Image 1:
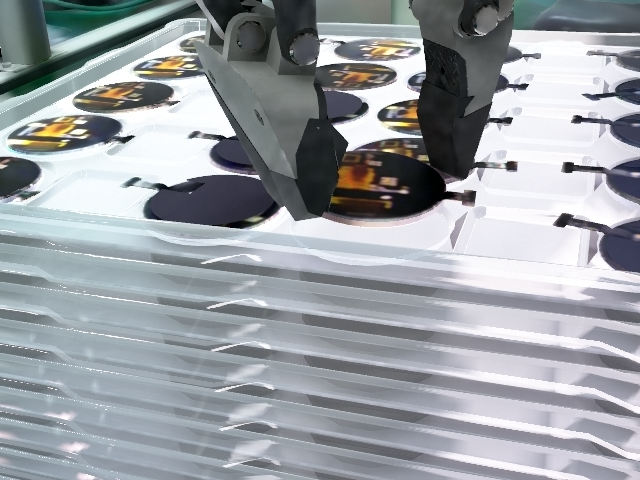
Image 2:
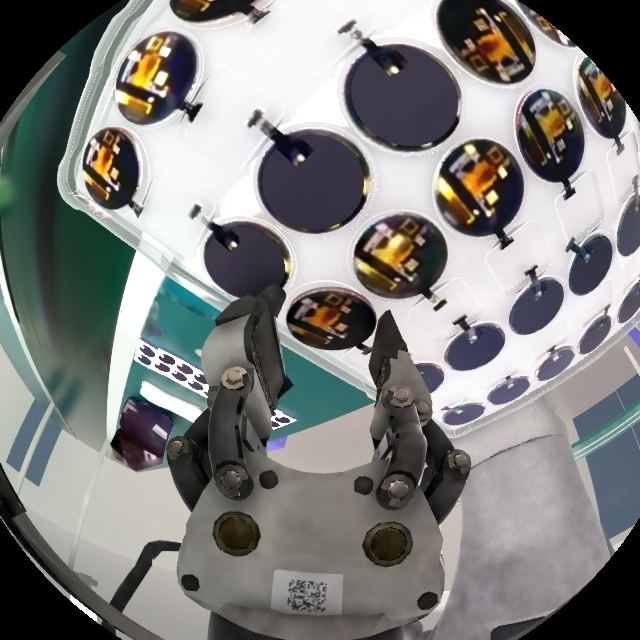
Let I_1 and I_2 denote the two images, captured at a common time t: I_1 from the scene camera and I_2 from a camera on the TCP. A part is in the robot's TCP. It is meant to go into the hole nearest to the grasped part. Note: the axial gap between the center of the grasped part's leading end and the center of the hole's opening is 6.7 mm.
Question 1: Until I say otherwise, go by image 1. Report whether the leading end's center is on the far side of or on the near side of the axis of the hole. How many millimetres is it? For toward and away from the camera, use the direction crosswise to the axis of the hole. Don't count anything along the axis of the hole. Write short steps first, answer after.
Image 1: leading end at (370, 191), hole at (371, 220)
Image 2: leading end at (331, 319), hole at (326, 319)
Let g be the gap along the axis, d the offset away from image 1's camera, and s the offset to the right in image 1
s ≈ 0.0 mm
In image 1 it looks 8.9 mm out along the axis: 0.91 g + 0.42 d = 8.9
In image 2 it looks 0.0 mm out along the axis: 0.67 g - 0.68 d + 0.29 s = 0.0
Solving: g = 6.7 mm, d = 6.6 mm
Answer: 6.6 mm to the far side
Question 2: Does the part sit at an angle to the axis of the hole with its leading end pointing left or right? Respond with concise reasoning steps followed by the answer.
Leading end at (370, 191)
10 mm back along its center line: (372, 161)
If it were straight, that would be at (370, 160)
The difference has a component of 1.9 px right
At about 3.33 px/mm, that's 1.9 / 3.33 = 0.6 mm
Its tail end leans asin(0.6 / 10) = 3° that way, so its leading end points left
Answer: Left
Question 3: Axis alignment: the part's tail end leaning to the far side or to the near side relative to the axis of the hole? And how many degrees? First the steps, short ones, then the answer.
Leading end at (370, 191)
10 mm back along its center line: (372, 161)
If it were straight, that would be at (370, 160)
The difference has a component of 1.0 px to the near side
At about 1.21 px/mm, that's 1.0 / 1.21 = 0.8 mm
Its tail end leans asin(0.8 / 10) = 5° that way, so its leading end points to the far side
Answer: 5° to the near side
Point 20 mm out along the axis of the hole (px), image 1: (370, 158)
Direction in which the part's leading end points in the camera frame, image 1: [-0.01, 0.85, 0.52]
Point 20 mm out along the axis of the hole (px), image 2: (323, 347)
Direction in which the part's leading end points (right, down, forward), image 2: [0.05, -0.74, 0.66]
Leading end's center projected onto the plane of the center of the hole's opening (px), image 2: (331, 311)
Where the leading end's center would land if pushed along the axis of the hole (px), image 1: (370, 211)
